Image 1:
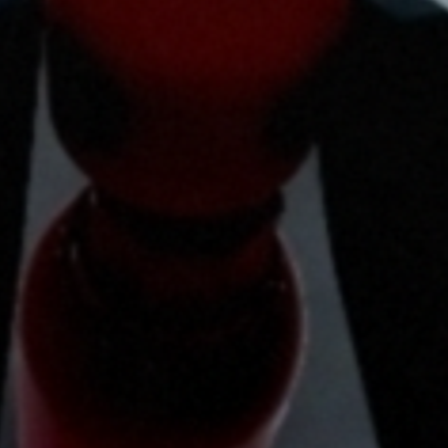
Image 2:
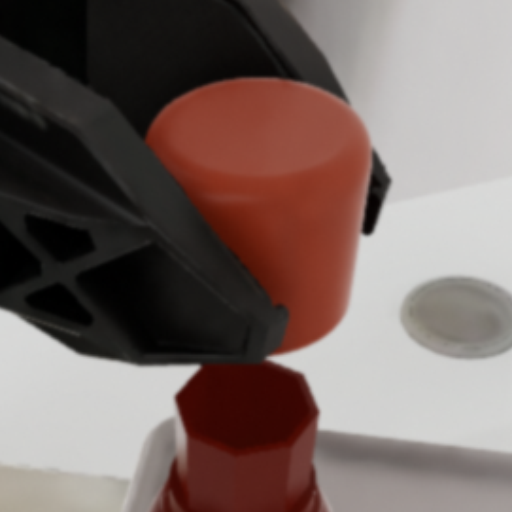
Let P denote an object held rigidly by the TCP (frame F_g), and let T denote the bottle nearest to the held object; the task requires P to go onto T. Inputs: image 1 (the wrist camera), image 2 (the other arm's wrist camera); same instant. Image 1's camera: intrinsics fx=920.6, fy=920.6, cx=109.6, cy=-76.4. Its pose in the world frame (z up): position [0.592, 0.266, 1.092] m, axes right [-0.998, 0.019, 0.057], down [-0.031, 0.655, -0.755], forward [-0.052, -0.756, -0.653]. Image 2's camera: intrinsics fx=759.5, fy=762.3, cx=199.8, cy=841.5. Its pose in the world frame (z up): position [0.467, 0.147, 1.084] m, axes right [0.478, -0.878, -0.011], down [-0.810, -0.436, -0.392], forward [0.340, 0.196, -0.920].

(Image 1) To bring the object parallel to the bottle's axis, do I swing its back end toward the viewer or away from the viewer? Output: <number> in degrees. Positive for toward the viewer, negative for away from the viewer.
-1.1

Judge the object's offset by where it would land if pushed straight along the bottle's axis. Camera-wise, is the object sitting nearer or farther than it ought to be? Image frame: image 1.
nearer

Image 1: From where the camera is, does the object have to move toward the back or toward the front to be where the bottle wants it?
back
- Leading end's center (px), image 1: (182, 97)
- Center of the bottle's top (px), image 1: (188, 167)
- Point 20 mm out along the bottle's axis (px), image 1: (208, 63)
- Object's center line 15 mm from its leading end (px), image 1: (194, 6)
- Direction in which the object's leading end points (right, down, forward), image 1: [-0.04, 0.75, 0.66]
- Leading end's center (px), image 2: (250, 294)
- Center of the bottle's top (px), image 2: (247, 404)
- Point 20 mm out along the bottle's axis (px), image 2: (253, 279)
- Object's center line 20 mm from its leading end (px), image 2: (258, 129)
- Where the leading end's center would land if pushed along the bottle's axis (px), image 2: (246, 392)
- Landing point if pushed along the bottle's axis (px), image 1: (168, 178)
